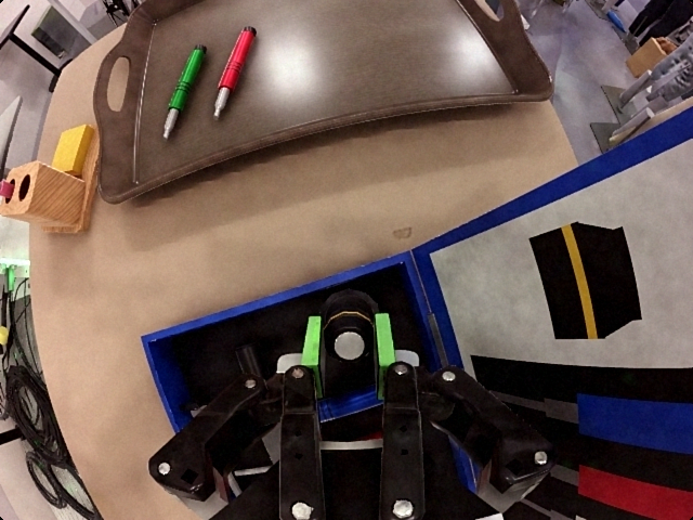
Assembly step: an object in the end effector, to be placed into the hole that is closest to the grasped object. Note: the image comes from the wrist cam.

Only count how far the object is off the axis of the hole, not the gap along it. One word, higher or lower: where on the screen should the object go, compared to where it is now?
higher
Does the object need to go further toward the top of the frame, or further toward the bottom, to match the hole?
Further toward the top
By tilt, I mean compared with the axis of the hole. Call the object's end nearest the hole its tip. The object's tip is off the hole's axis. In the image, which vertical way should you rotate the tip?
Down
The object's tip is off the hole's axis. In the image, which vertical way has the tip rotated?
Up
